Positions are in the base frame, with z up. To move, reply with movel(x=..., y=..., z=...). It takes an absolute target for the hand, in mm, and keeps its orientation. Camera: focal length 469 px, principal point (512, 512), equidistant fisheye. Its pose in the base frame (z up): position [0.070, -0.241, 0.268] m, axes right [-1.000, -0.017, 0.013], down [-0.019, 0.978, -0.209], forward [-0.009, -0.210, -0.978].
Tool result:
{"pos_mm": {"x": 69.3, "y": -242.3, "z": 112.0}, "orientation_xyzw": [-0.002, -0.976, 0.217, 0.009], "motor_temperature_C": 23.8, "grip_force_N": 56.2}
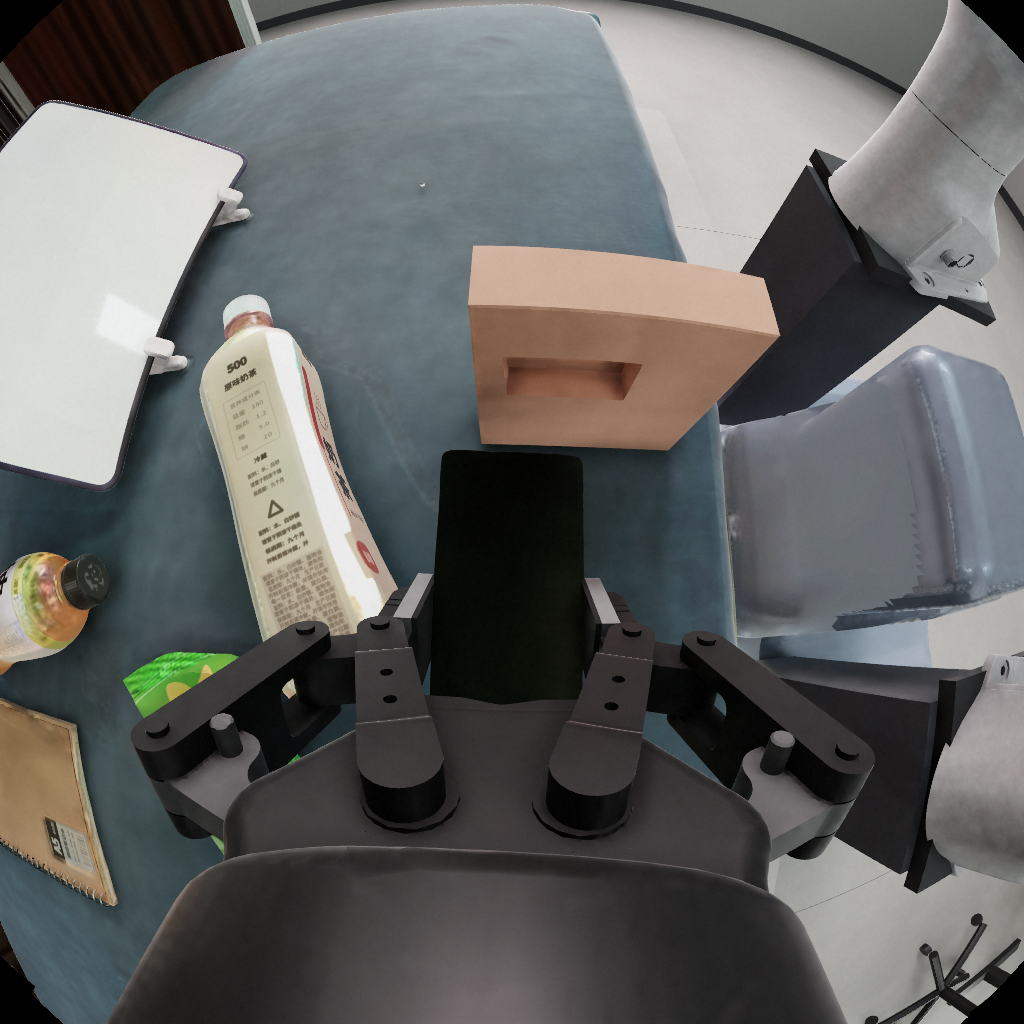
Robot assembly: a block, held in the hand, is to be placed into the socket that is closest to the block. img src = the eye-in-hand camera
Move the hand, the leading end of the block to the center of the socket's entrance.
movel(x=47.8, y=-275.1, z=118.4)
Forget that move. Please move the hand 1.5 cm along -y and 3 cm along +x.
movel(x=99.3, y=-257.3, z=112.0)
